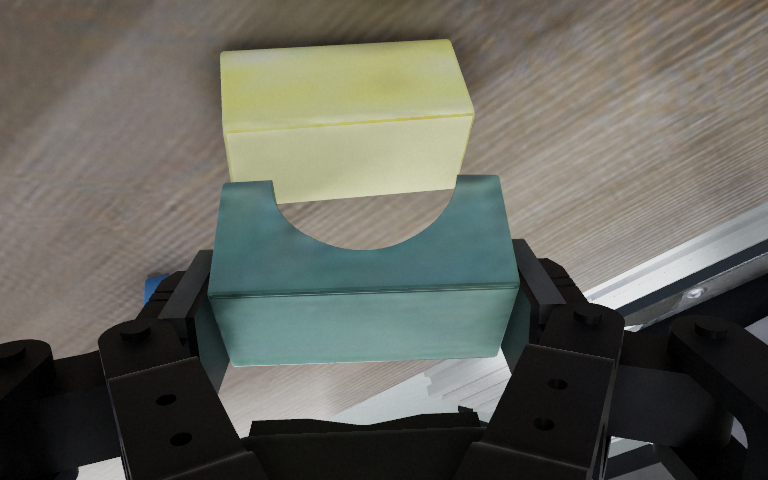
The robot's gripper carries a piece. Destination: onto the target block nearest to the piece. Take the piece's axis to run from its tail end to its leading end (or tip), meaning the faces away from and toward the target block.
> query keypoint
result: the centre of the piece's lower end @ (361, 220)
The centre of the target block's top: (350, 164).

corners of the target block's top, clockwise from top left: (219, 132), (477, 113), (458, 191), (235, 211)
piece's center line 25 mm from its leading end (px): (363, 311)
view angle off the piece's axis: 51 degrees
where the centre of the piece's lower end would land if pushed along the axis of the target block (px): (351, 164)
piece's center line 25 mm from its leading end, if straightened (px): (377, 312)
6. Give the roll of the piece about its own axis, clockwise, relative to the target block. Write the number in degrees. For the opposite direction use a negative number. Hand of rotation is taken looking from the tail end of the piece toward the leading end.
-3
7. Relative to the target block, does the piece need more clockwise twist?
Yes.
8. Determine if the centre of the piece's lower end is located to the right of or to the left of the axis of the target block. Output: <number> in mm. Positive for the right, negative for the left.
0.3
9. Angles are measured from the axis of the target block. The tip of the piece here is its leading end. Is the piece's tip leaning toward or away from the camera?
It's leaning away from the camera.
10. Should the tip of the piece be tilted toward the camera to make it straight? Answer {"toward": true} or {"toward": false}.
{"toward": true}
